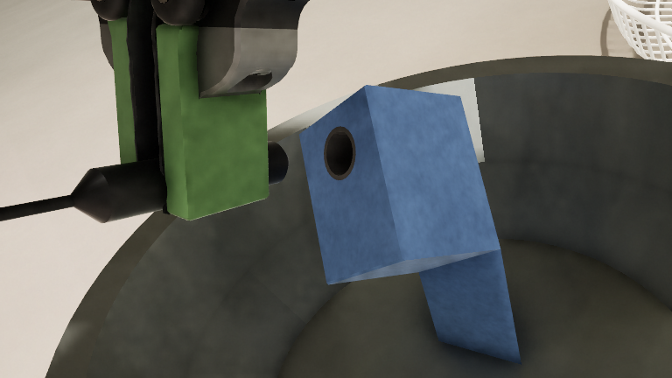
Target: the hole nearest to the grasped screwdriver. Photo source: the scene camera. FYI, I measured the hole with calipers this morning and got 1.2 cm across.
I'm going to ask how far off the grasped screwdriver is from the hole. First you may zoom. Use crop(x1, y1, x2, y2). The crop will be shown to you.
crop(260, 90, 400, 230)
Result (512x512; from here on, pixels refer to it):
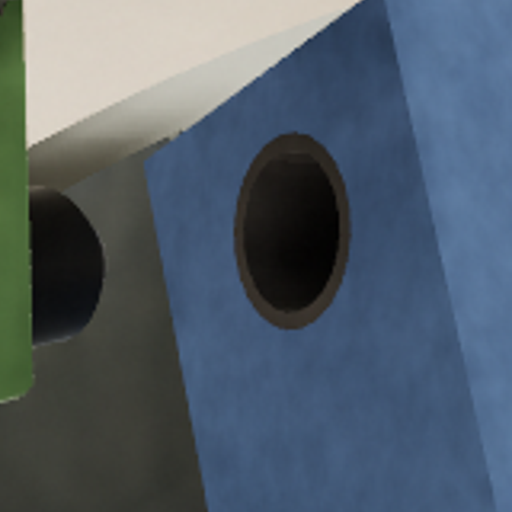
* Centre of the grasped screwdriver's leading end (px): [76, 258]
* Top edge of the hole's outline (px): [291, 150]
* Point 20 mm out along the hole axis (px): [56, 224]
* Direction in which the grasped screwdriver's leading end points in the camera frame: [0.64, -0.17, 0.75]
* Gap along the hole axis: 16.3 mm
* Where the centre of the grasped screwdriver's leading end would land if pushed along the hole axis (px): [262, 261]
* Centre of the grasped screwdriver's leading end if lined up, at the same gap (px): [102, 226]
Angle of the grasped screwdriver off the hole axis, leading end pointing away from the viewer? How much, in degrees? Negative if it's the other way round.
14
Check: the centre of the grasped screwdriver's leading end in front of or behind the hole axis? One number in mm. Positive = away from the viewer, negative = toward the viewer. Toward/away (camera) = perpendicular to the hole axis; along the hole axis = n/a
3.4
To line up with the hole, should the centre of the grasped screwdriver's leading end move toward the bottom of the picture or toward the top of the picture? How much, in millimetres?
Up, 2.3 mm
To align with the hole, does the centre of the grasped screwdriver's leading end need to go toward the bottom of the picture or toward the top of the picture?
Up
